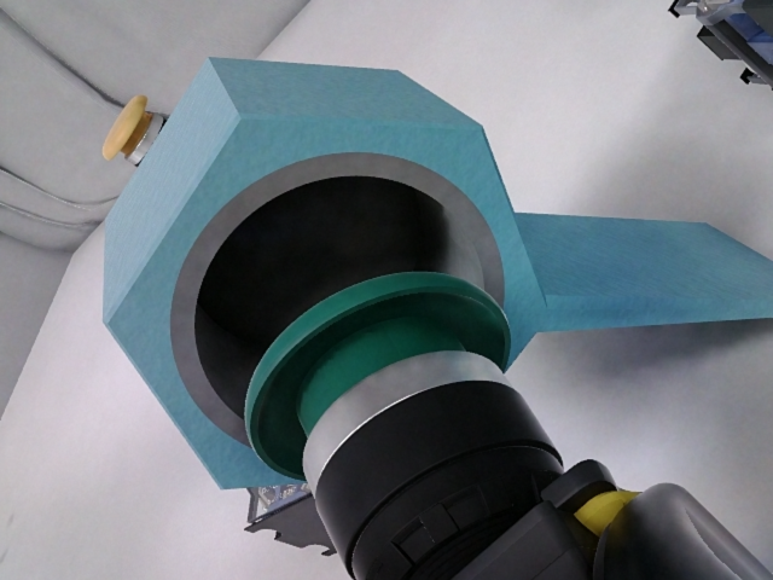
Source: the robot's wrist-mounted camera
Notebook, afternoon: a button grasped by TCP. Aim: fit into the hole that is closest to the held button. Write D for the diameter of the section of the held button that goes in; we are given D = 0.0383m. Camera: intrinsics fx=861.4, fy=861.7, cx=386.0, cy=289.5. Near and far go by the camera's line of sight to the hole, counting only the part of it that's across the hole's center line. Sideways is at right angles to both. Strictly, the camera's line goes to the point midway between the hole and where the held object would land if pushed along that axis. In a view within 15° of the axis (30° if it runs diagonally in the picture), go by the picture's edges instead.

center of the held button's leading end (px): (368, 361)
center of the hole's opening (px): (345, 318)
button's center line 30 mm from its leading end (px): (465, 544)
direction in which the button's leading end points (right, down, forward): [-0.39, -0.65, 0.65]
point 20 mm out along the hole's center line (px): (382, 388)
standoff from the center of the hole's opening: 9.1 mm
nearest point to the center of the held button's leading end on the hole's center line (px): (361, 347)
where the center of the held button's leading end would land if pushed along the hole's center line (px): (352, 331)

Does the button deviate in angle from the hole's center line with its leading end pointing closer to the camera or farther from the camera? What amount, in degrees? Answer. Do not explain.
closer, 20°

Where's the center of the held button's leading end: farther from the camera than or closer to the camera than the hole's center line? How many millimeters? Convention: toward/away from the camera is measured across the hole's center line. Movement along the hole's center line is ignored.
farther, 2.5 mm

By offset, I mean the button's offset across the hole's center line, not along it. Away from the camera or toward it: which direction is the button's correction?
Toward the camera.
